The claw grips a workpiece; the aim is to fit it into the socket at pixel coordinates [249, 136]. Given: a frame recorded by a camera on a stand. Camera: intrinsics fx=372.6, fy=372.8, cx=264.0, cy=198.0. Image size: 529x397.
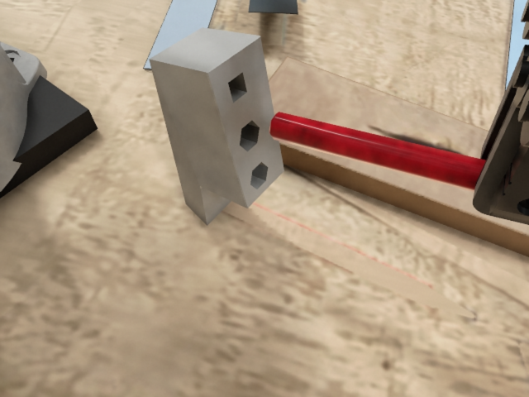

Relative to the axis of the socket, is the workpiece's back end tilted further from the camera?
Yes
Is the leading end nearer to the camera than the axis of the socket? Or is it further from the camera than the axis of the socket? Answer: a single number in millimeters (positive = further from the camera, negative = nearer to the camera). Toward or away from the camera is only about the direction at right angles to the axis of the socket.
-4
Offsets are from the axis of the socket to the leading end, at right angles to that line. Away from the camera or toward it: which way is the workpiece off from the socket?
toward
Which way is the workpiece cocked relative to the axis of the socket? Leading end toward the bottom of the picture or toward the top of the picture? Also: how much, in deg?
3° down
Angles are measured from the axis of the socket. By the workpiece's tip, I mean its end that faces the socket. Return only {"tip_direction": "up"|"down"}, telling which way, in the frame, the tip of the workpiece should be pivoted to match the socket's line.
{"tip_direction": "up"}
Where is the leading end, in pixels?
(273, 125)
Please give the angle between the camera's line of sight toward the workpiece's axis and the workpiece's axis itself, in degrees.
69
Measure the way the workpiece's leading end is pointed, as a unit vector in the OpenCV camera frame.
[-0.90, -0.29, 0.33]
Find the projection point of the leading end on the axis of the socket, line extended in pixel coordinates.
(274, 144)
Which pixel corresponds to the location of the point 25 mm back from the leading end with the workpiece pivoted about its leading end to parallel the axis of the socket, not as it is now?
(336, 144)
